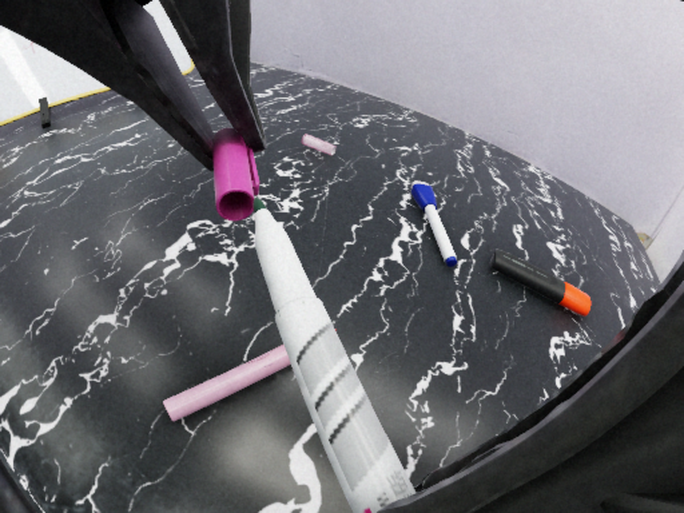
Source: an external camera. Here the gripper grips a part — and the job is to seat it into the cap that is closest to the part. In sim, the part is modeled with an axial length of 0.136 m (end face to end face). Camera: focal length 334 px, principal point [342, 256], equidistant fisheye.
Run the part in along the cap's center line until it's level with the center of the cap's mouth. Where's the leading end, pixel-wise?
[255, 195]
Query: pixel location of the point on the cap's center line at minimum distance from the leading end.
[236, 209]
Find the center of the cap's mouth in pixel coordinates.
[235, 205]
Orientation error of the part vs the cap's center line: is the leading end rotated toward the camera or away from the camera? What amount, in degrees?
toward, 3 deg
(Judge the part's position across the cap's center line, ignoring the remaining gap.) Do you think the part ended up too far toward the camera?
Yes
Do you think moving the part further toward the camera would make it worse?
Yes
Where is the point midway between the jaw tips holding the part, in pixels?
[396, 479]
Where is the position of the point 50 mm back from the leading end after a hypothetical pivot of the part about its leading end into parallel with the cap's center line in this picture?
[301, 376]
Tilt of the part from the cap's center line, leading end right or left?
left
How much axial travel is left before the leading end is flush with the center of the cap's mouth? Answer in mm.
2 mm
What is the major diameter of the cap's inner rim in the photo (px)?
34 px
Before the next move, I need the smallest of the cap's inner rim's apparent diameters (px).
27 px
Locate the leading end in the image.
[256, 198]
